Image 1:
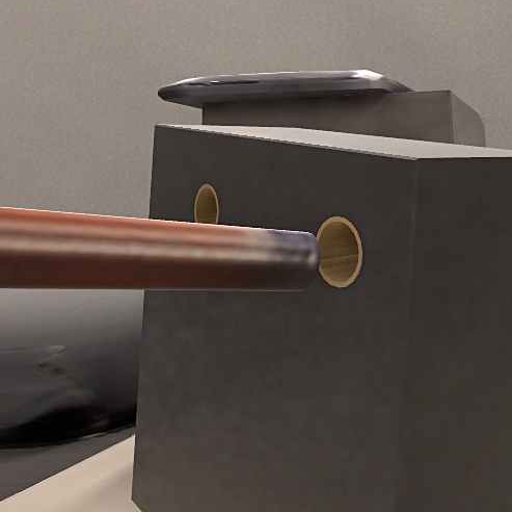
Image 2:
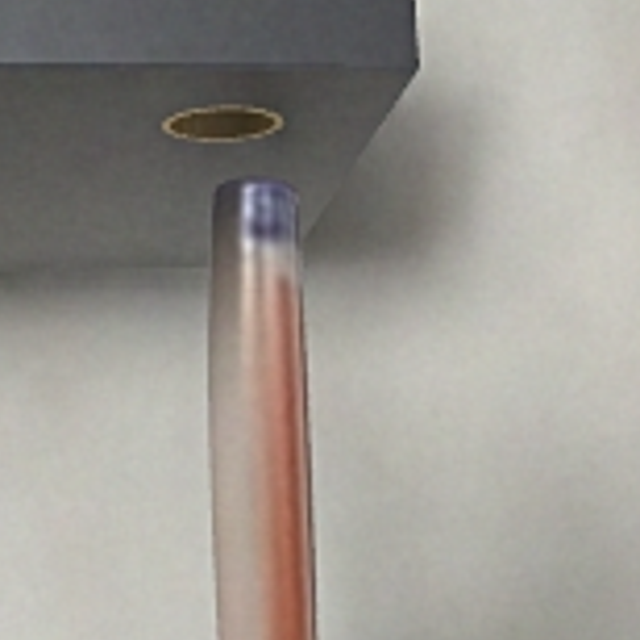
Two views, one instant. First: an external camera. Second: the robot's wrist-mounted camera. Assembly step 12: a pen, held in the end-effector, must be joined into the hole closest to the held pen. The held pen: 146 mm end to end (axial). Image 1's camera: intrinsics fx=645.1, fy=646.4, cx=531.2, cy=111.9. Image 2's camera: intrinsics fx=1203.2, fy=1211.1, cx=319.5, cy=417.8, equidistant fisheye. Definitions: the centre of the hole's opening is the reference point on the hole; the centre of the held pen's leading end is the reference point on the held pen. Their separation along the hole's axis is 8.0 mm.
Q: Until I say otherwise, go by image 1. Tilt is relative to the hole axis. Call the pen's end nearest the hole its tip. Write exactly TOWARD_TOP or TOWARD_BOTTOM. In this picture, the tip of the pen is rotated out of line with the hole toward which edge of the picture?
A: TOWARD_BOTTOM

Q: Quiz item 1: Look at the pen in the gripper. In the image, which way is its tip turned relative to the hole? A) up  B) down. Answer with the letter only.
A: B

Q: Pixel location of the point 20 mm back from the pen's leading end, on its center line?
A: (161, 255)

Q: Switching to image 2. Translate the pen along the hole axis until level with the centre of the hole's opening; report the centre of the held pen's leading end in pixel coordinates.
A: (252, 124)

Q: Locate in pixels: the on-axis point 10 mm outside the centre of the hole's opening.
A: (225, 212)

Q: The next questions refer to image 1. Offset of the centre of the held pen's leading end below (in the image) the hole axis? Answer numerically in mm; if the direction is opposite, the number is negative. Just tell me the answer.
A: +0.8

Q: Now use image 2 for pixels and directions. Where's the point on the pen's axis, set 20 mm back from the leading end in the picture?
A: (259, 369)

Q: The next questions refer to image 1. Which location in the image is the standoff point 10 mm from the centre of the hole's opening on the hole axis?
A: (279, 259)

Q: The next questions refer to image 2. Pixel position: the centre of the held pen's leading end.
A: (254, 193)

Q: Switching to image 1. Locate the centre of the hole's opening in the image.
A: (337, 251)

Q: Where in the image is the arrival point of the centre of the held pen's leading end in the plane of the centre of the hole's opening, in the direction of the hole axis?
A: (349, 254)

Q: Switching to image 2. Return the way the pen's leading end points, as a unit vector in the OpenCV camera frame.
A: [-0.04, -0.97, 0.26]

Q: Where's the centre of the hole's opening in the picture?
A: (222, 124)

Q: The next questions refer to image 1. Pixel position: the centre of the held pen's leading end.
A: (303, 261)

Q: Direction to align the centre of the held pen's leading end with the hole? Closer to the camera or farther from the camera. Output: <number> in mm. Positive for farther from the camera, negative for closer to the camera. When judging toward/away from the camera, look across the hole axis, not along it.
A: +3.2

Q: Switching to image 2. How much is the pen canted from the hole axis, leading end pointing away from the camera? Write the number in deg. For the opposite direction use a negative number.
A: +9.8
